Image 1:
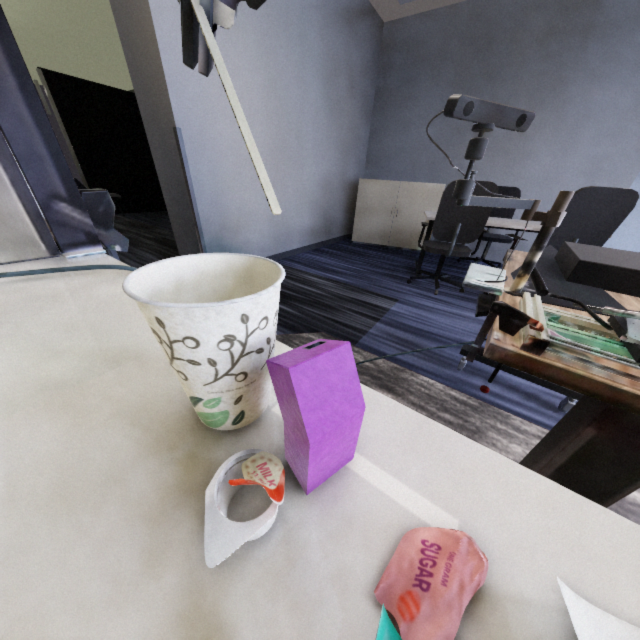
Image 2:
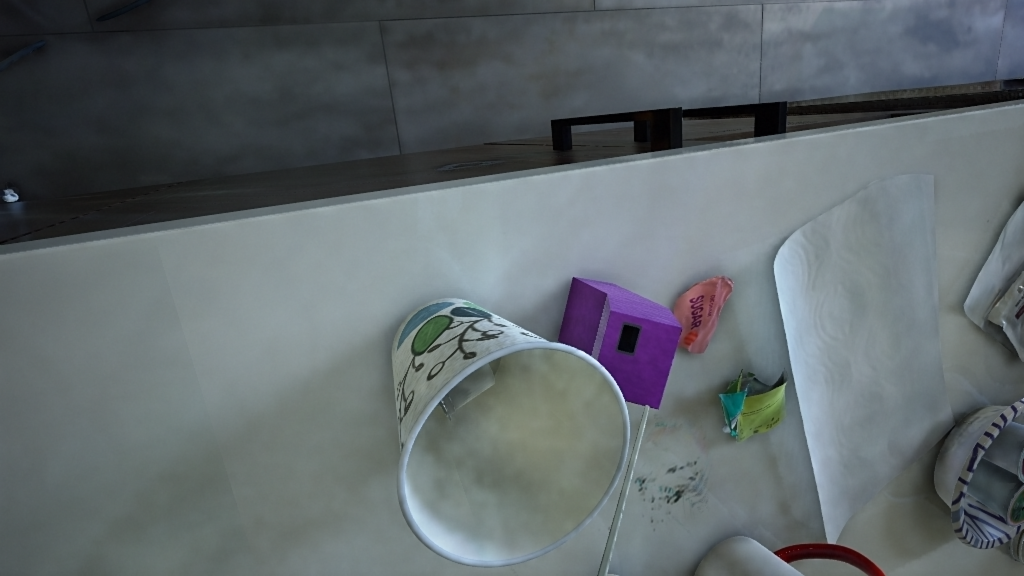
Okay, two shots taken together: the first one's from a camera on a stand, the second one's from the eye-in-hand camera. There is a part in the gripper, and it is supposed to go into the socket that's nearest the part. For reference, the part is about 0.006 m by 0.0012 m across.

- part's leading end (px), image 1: (277, 214)
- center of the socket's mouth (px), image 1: (314, 345)
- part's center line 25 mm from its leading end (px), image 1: (262, 174)
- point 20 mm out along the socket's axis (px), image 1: (306, 313)
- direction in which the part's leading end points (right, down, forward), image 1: [0.36, 0.93, -0.03]
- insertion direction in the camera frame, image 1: [0.25, 0.96, 0.13]
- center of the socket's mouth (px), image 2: (628, 338)
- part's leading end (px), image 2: (645, 412)
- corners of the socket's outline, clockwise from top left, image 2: (624, 324), (640, 328), (633, 353), (617, 349)
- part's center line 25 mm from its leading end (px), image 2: (636, 446)
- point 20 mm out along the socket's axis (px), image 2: (632, 351)
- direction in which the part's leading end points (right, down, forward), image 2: [0.33, -0.14, 0.93]
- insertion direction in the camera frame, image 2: [0.14, -0.17, 0.98]
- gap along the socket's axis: 79 mm
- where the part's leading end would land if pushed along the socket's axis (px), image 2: (627, 342)
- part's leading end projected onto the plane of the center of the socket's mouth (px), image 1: (312, 345)
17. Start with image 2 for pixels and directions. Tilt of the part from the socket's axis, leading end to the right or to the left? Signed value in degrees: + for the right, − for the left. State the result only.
10
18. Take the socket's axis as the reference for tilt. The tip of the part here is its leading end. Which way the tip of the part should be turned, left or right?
It should be turned to the left.
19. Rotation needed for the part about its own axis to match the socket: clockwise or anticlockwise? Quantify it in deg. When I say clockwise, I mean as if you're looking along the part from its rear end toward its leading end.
4° clockwise
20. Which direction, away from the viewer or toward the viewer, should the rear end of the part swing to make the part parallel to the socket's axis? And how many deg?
5° away
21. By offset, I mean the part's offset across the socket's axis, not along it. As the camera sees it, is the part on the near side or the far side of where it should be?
the far side
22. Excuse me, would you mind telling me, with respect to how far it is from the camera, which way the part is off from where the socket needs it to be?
Too far from the camera
